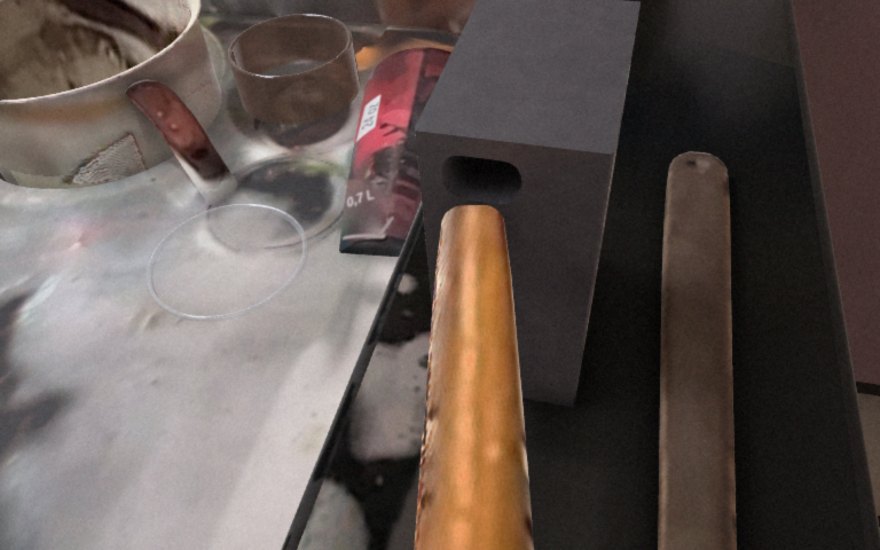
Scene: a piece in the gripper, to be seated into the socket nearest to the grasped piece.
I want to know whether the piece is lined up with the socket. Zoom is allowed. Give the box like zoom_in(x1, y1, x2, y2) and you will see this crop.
zoom_in(280, 70, 650, 440)
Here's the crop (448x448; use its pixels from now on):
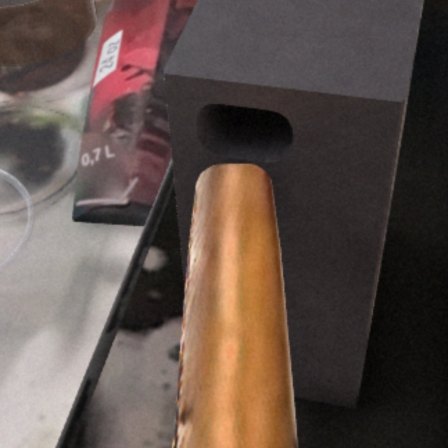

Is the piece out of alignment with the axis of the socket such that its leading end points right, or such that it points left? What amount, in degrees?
Left, 14 degrees

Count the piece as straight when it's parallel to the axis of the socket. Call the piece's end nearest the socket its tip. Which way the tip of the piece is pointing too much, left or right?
It points too much to the left.

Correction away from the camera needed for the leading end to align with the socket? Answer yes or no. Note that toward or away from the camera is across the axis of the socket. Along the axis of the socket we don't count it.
No

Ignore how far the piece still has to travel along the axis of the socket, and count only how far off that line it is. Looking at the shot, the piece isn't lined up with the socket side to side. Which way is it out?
Right

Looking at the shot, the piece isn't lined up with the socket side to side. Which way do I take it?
Left
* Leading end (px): (234, 181)
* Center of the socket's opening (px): (244, 134)
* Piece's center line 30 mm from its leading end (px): (235, 357)
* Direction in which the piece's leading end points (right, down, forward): [0.03, -0.77, 0.64]
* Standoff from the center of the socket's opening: 7.1 mm
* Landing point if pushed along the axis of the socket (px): (245, 149)
